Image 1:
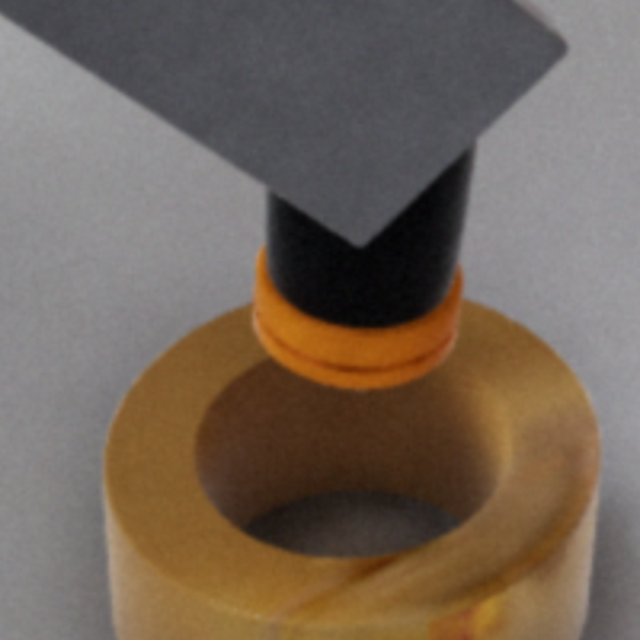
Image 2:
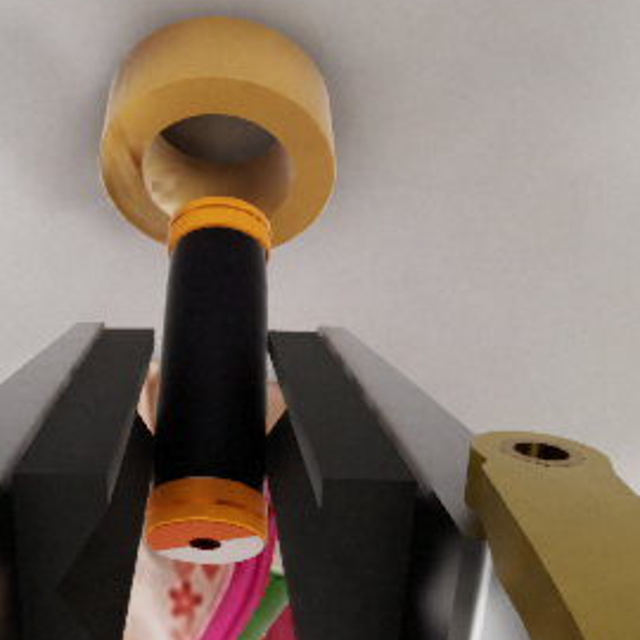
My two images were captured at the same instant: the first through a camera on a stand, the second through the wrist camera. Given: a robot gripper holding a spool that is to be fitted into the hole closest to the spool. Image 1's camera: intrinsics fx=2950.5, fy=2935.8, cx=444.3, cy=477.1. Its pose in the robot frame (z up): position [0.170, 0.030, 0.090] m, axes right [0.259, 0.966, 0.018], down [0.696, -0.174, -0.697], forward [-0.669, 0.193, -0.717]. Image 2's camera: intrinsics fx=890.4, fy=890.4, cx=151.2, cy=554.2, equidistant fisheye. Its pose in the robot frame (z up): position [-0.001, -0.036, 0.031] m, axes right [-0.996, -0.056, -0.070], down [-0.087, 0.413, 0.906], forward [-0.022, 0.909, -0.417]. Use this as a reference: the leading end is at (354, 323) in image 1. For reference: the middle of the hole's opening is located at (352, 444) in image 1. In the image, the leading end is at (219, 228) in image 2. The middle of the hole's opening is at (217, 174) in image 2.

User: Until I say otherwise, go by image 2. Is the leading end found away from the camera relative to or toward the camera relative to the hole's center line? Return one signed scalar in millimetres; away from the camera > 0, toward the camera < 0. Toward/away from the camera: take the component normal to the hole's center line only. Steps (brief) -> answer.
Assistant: Image 2: leading end at (219, 228), hole at (217, 174)
Image 1: leading end at (354, 323), hole at (352, 444)
Let g be the gap along the axis, d the offset away from image 2's camera, and s the offset to the right in image 2
s ≈ 0.6 mm
In image 2 it looks 9.5 mm out along the axis: 0.65 g + 0.76 d = 9.5
In image 1 it looks 0.3 mm across the axis (right is positive): 0.95 d - 0.32 s = 0.3
Solving: g = 14.0 mm, d = 0.5 mm
So: 0.5
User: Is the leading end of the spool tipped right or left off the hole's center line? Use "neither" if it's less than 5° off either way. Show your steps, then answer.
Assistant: Leading end at (219, 228)
50 mm back along its center line: (207, 489)
If it were straight, that would be at (209, 477)
The difference has a component of 1.5 px left
At about 6.95 px/mm, that's 1.5 / 6.95 = 0.2 mm
Its back end leans asin(0.2 / 50) = 0° that way
So: neither
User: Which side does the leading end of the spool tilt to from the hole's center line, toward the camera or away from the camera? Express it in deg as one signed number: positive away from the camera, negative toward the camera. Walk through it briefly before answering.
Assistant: If it were straight, the spool would be seen about 44° from end-on
It's seen about 49° from end-on
Its back end leans 49 - 44 = 5° away from the camera, so its leading end points toward the camera
So: -5
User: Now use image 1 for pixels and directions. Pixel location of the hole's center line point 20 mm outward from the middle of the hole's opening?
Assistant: (351, 277)
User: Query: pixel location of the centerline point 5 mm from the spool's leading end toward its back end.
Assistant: (359, 279)
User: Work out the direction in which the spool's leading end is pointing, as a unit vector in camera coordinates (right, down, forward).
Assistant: [-0.10, 0.71, 0.70]
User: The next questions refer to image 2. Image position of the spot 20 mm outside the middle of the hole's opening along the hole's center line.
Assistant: (215, 250)
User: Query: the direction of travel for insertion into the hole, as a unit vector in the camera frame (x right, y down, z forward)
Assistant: [0.07, -0.91, 0.42]
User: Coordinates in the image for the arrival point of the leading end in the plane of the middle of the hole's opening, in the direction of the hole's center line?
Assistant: (221, 176)
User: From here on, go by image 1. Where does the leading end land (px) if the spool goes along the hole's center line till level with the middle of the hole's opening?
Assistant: (355, 438)
